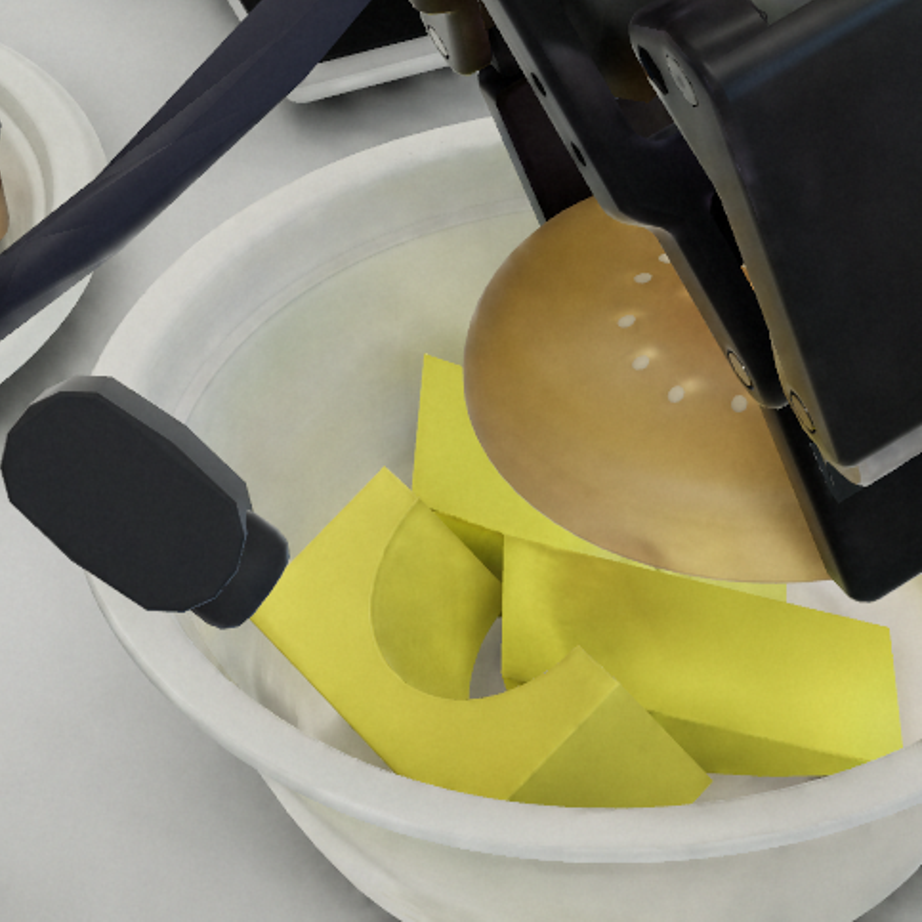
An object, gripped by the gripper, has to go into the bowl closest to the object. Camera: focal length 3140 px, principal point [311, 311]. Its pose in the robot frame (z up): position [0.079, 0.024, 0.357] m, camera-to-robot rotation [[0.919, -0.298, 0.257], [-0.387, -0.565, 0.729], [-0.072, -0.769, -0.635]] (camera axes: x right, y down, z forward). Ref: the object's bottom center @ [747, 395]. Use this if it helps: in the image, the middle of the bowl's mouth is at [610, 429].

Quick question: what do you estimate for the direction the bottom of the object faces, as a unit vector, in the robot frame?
[-0.08, 0.01, -1.00]
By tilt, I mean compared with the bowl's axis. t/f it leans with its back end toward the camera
false
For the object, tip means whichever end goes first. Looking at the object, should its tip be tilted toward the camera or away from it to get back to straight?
away
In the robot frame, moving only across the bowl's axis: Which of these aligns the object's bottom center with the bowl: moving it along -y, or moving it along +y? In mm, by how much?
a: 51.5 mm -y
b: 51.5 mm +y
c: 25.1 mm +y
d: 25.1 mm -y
c
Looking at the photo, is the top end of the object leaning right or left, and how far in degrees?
Right, 4°
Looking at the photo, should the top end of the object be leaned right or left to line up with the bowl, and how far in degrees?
Left, 4°
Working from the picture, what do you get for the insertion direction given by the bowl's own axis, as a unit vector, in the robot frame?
[0.00, 0.00, -1.00]
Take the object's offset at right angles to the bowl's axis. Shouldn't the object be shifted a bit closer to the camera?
No
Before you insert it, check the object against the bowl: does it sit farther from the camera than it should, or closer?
Closer
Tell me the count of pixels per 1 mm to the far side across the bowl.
4.7
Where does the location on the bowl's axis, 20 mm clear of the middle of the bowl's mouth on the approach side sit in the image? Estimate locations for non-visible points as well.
[608, 320]
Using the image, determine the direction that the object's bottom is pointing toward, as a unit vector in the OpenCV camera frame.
[-0.01, 0.79, 0.62]
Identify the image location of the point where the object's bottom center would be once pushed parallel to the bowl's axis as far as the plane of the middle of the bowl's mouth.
[744, 522]
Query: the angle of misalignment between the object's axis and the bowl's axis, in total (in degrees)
5°
